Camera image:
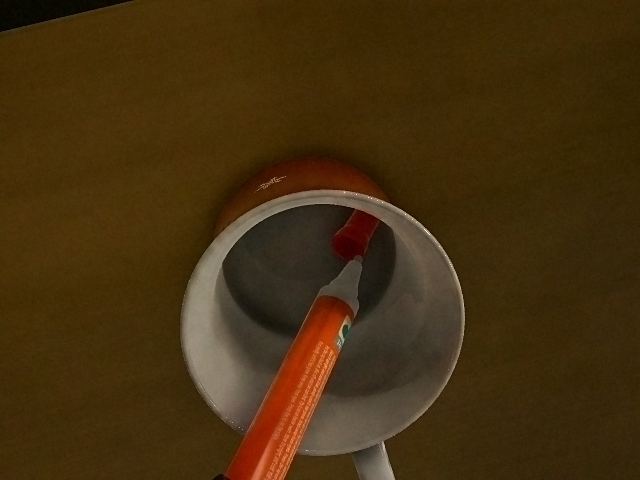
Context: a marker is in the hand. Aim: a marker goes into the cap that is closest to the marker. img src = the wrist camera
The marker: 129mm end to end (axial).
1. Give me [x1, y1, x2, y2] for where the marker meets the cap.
[300, 210, 410, 320]
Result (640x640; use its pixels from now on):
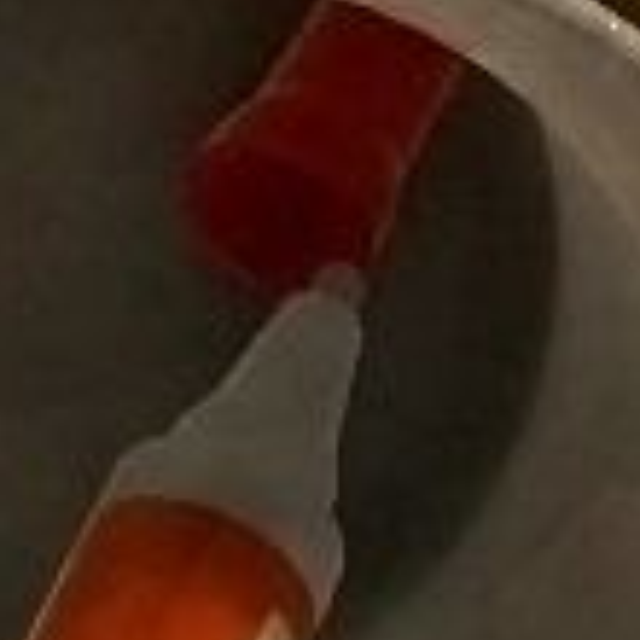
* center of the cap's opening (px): [277, 220]
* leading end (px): [344, 275]
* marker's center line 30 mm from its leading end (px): [199, 580]
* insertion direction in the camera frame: [0.43, -0.62, 0.65]
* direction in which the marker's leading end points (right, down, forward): [0.37, -0.64, 0.67]
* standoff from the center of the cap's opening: 4.4 mm
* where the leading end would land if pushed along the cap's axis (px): [367, 235]
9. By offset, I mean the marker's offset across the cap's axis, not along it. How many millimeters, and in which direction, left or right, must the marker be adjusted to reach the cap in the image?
6.2 mm, left
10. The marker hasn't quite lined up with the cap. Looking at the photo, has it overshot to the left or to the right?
It has overshot to the right.
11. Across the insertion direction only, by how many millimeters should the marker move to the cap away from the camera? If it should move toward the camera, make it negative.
+3.7 mm
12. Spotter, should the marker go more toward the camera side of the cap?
No
